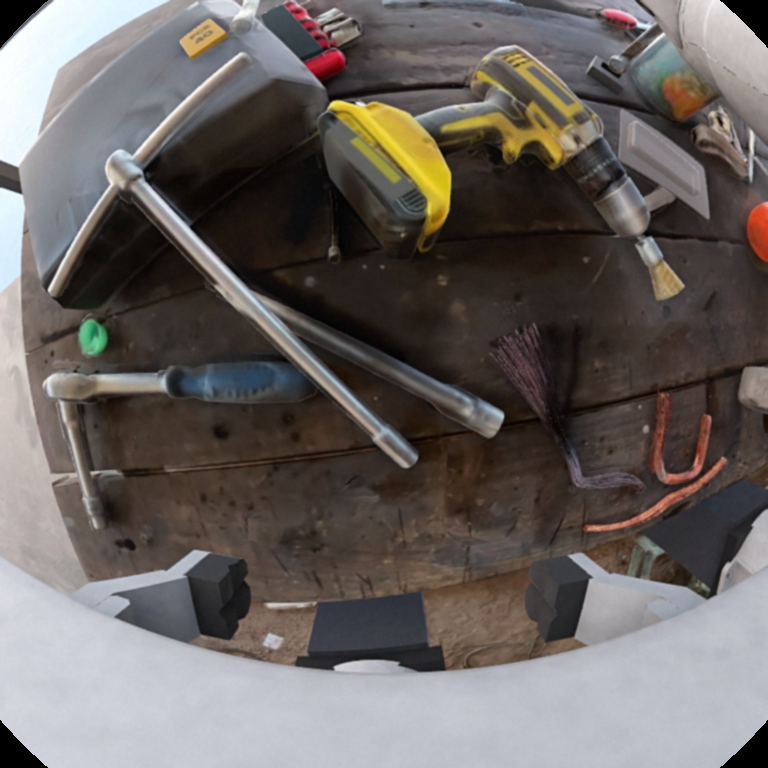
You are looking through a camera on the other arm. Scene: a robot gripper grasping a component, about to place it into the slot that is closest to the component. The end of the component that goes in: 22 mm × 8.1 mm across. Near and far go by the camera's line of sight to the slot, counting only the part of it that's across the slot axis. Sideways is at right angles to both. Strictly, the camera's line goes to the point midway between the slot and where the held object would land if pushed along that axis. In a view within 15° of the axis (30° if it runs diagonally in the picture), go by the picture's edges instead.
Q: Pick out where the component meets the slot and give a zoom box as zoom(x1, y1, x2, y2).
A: zoom(550, 20, 650, 120)
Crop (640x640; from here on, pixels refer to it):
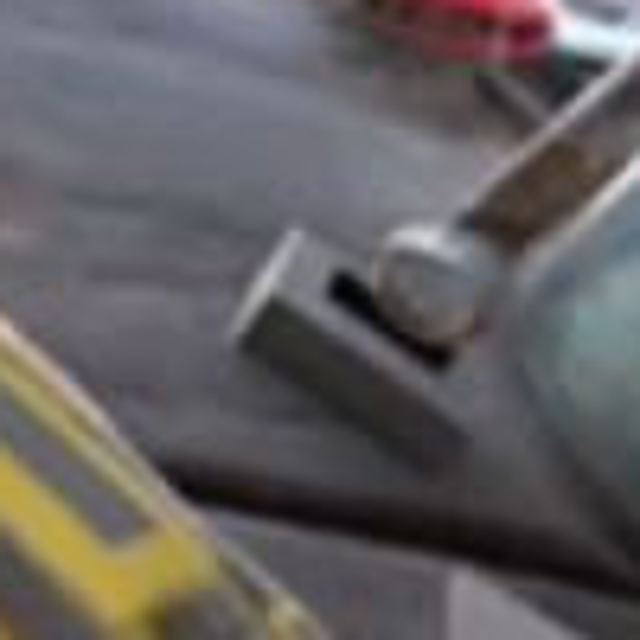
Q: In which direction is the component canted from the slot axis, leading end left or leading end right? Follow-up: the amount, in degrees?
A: 5° left
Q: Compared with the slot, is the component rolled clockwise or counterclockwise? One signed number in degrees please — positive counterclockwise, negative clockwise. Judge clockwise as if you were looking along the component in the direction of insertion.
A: -1
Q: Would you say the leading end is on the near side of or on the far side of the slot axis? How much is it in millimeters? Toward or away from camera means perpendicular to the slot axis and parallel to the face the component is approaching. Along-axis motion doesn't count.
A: Unclear from this view: probably between 9.0 mm to the near side and 2.0 mm to the far side. A closer look or another angle would help.
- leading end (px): (401, 316)
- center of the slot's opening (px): (393, 324)
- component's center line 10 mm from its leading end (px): (431, 289)
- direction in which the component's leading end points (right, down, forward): [-0.07, -0.16, 0.98]
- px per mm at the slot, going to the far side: 2.5
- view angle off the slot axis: 57°
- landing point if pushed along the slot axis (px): (393, 325)
